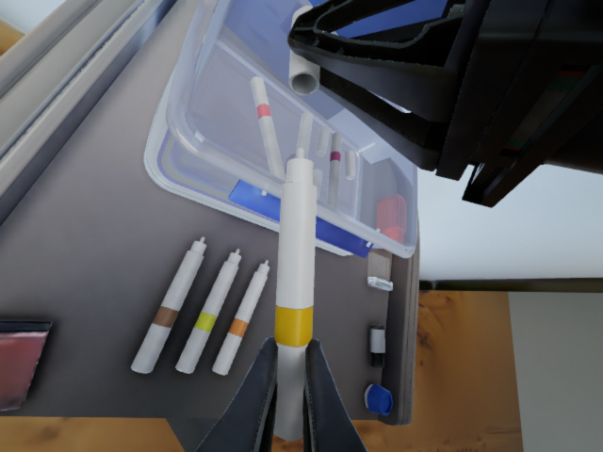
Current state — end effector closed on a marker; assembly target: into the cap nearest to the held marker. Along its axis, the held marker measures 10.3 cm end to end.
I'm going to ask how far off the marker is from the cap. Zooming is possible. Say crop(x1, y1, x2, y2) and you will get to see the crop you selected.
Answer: crop(190, 20, 440, 270)
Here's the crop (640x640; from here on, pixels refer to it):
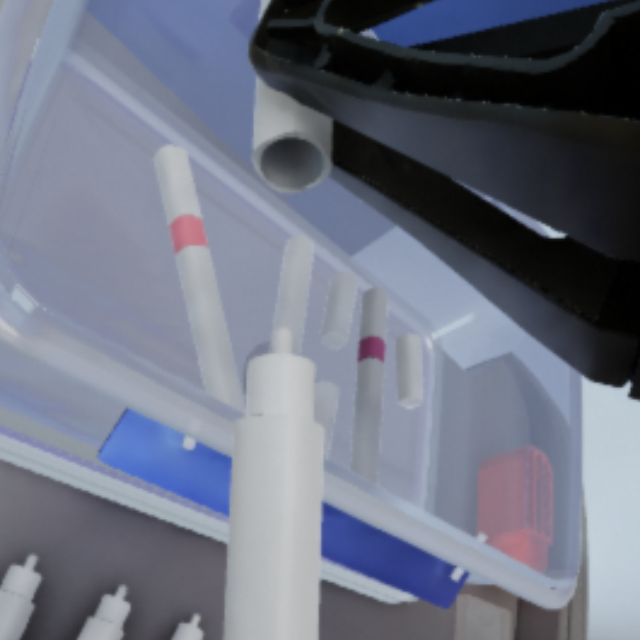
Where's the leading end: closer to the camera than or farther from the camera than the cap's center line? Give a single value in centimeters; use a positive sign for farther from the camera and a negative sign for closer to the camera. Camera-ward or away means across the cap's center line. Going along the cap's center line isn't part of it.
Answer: -0.37
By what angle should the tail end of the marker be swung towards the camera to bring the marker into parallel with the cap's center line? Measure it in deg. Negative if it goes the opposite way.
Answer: 7
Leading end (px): (283, 327)
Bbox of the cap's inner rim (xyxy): [259, 137, 323, 187]
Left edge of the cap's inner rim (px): (259, 162)
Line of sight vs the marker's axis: 66°
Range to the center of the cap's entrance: 12.7 cm
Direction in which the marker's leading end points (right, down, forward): [0.04, -0.99, 0.12]
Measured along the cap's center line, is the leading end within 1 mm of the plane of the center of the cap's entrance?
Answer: No
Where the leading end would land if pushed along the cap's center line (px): (289, 146)
